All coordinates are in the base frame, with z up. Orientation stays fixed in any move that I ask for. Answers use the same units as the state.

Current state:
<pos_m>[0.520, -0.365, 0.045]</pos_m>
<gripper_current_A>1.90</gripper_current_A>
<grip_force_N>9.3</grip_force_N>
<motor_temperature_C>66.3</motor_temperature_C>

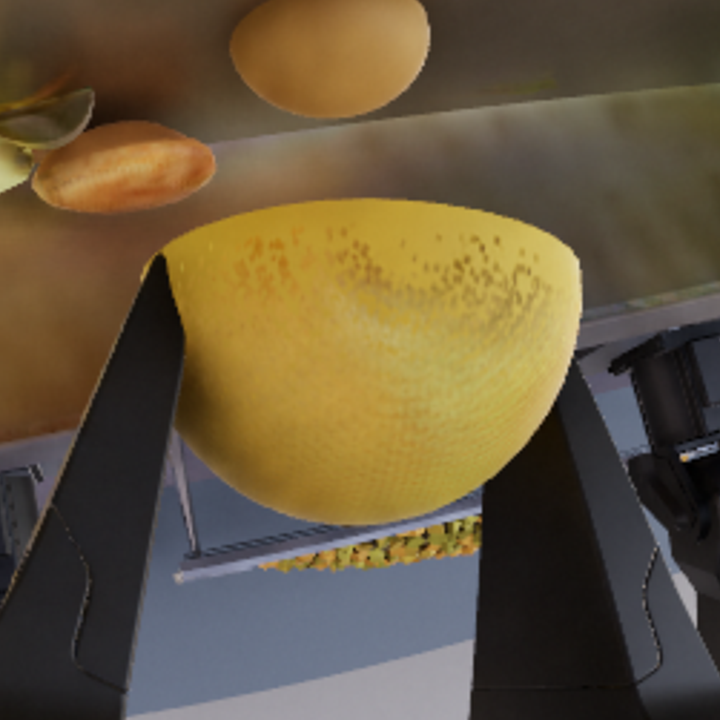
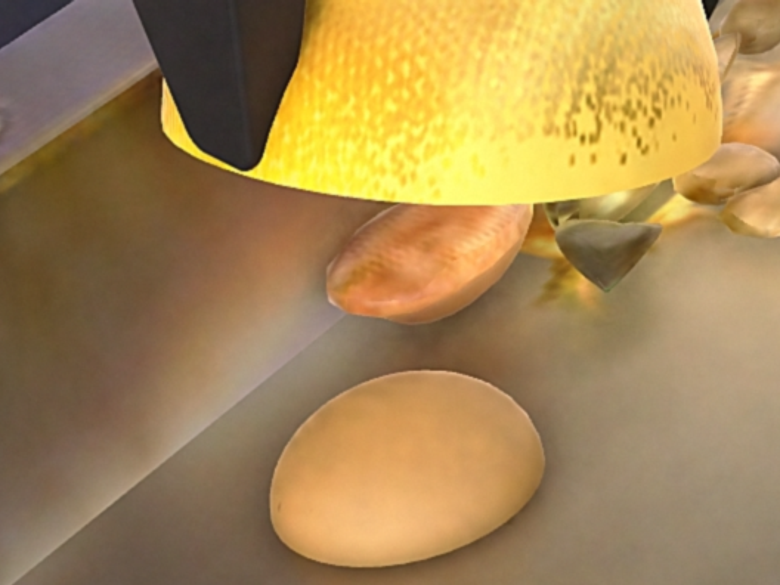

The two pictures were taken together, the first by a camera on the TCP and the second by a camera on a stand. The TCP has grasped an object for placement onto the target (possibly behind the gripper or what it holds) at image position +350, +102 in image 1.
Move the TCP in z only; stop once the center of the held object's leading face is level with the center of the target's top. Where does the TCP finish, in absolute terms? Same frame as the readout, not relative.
[0.520, -0.365, 0.013]

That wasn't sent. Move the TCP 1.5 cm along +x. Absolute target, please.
[0.535, -0.365, 0.045]

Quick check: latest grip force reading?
9.3 N
